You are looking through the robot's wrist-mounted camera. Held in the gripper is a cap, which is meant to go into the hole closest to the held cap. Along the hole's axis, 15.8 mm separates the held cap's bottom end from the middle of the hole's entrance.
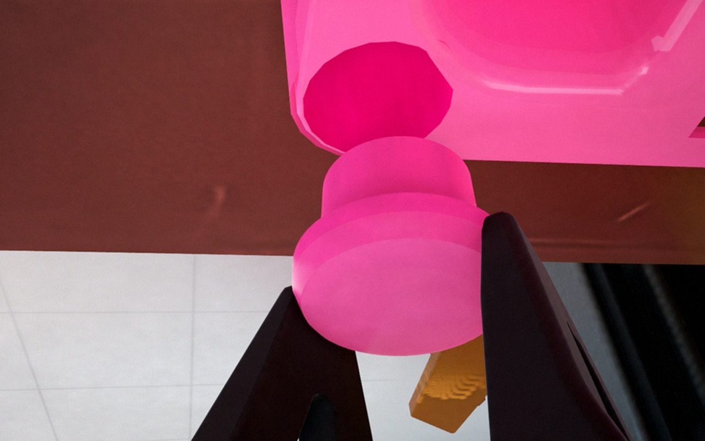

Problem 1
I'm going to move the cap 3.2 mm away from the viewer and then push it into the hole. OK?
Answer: No. That move goes the wrong way. Swing the cap's back end 5 deg to the right and 4 deg away from the viewer, pivoting on its leading end. Shift the cap 3.2 mm toward the viewer. Then slide it straight in.
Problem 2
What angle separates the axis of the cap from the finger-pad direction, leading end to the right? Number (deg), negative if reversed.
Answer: 0
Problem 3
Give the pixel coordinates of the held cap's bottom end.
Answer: (396, 191)
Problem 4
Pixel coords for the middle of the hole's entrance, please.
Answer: (378, 102)
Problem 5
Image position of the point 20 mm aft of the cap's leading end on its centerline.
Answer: (404, 303)
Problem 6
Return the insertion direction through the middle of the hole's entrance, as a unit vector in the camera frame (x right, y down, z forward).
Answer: [-0.12, -0.79, 0.61]
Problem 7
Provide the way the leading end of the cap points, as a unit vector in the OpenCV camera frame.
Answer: [-0.01, -0.76, 0.65]
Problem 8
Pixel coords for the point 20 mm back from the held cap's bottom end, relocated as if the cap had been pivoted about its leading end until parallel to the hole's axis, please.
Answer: (420, 307)
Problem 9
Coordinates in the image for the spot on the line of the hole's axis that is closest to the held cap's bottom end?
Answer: (393, 177)
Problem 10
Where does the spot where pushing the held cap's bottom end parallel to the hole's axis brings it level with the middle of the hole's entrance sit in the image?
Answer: (381, 116)
